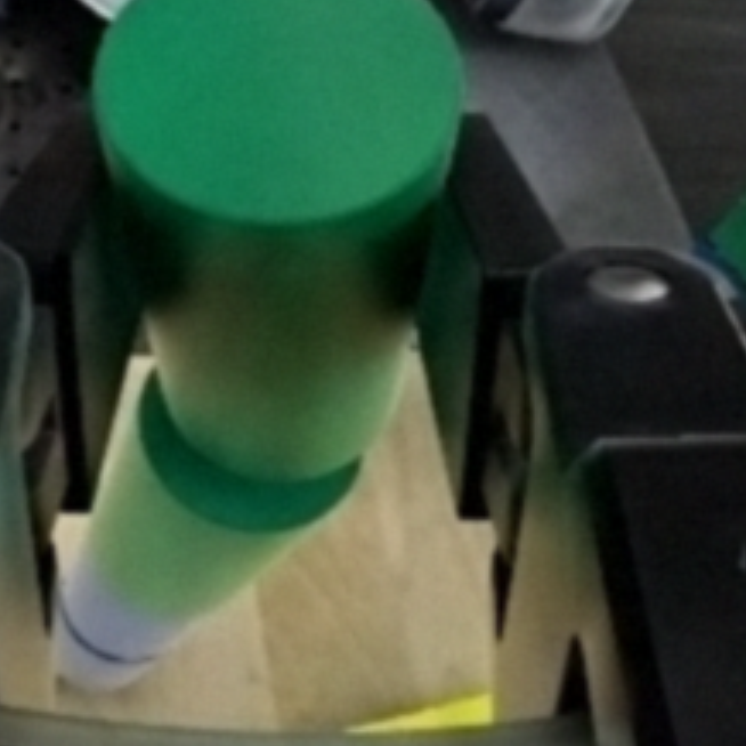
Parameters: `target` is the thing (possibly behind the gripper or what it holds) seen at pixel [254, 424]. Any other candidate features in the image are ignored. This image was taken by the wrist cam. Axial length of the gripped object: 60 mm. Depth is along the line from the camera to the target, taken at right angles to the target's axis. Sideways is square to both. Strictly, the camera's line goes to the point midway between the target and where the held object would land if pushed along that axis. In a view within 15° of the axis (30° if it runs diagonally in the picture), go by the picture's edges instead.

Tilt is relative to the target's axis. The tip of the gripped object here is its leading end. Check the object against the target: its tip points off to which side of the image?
Right
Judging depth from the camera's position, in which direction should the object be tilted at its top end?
Away from the camera's position
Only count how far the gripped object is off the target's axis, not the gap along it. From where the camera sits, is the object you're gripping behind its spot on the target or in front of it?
Behind
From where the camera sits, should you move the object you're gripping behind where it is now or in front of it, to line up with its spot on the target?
In front
